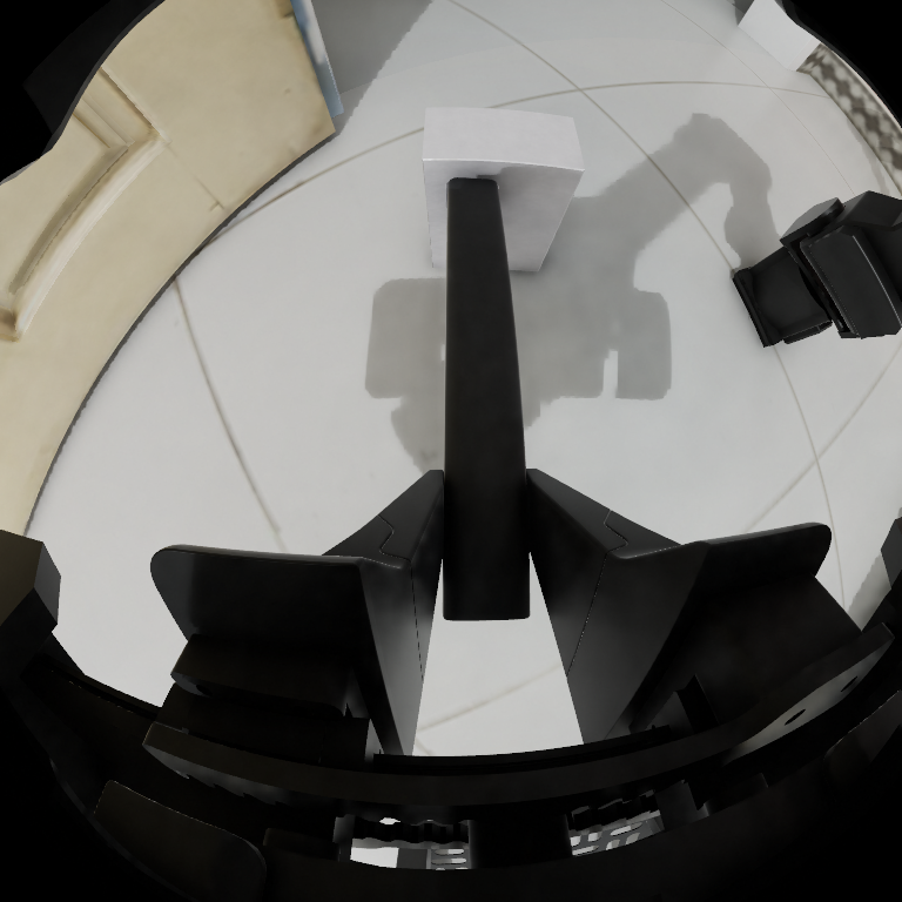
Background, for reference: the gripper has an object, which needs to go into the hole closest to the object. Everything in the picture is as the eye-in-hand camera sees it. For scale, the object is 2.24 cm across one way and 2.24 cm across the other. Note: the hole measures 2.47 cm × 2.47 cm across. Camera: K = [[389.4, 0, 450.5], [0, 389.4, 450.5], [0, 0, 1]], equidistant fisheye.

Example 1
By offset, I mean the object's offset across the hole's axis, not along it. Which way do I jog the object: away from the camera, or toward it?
away

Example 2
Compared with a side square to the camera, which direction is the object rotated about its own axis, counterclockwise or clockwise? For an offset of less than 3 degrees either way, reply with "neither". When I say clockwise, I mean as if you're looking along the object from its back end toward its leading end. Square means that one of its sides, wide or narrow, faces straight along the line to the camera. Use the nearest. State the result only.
clockwise

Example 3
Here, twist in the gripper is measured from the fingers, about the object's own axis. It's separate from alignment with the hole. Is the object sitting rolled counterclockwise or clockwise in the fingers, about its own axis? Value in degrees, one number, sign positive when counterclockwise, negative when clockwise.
-2

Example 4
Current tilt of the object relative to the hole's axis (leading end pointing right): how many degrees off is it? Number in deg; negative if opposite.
-1

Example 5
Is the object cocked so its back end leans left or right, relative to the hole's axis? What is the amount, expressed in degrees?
right, 1 degree

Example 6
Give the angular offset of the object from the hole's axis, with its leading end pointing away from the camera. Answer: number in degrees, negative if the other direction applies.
17

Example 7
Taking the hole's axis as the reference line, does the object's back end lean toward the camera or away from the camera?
toward

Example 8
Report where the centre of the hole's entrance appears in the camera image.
x=471, y=196

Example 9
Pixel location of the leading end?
x=471, y=196

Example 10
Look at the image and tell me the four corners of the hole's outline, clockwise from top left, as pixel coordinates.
x=445, y=180, x=499, y=182, x=494, y=211, x=445, y=210

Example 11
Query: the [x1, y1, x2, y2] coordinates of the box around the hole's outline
[445, 180, 499, 211]

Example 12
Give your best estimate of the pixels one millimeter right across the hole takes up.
2.1

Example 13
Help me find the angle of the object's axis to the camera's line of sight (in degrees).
34 degrees

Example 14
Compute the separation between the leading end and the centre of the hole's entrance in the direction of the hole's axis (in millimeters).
4.6 mm

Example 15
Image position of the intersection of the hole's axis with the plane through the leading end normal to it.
x=471, y=203

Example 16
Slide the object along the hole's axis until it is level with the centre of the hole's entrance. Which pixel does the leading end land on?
x=471, y=189

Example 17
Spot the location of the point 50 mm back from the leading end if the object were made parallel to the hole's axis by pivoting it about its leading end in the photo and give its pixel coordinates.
x=472, y=288

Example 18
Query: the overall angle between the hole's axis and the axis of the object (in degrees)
17 degrees
